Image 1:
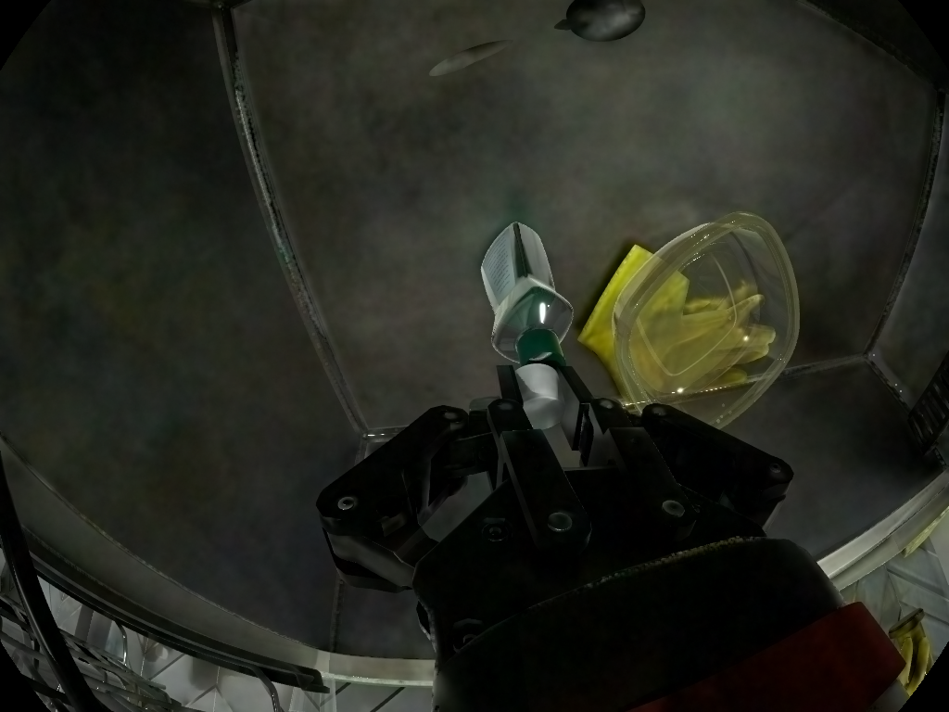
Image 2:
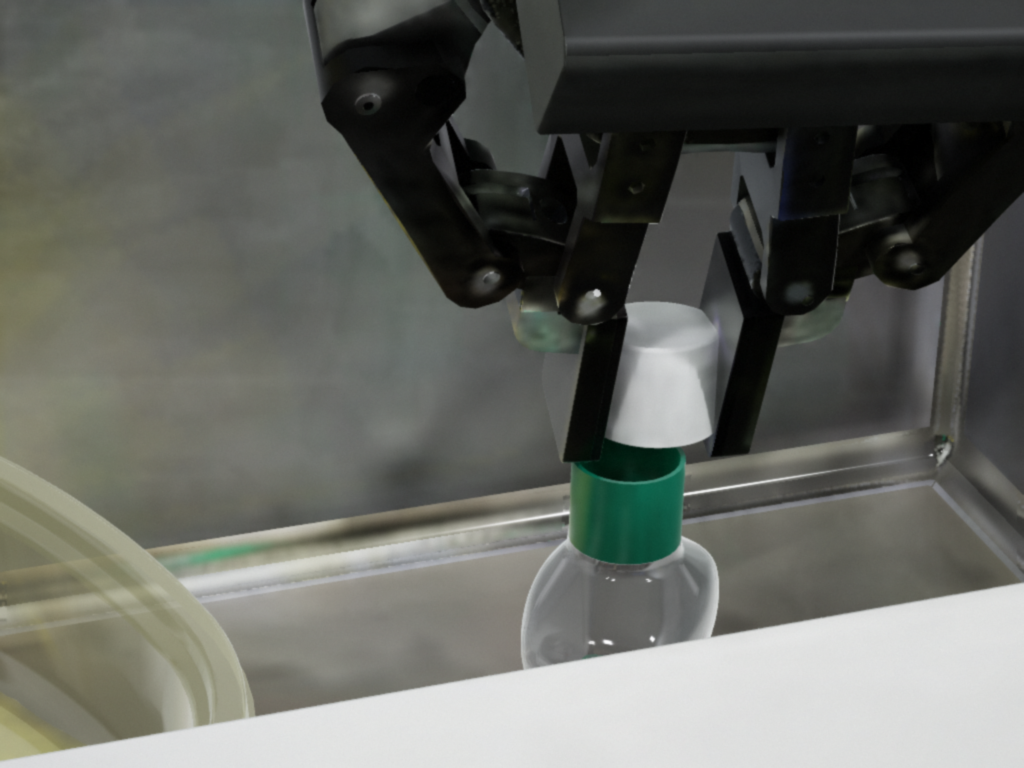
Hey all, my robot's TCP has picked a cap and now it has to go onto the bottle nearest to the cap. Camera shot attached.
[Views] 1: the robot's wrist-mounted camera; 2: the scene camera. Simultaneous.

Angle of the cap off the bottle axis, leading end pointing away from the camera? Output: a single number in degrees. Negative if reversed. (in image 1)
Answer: -4.0
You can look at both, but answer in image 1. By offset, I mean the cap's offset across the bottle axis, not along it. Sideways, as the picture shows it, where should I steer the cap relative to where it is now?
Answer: Further right
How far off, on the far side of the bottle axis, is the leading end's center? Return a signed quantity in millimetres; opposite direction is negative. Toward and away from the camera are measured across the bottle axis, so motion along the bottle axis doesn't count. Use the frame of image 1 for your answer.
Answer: 2.0
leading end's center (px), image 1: (533, 381)
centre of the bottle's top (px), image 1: (544, 368)
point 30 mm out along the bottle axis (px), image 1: (557, 419)
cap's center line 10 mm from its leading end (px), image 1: (536, 399)
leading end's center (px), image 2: (653, 421)
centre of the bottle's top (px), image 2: (628, 456)
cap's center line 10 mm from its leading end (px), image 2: (655, 369)
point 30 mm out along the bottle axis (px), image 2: (636, 303)
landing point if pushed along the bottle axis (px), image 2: (652, 443)
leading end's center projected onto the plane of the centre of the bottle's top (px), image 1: (531, 375)
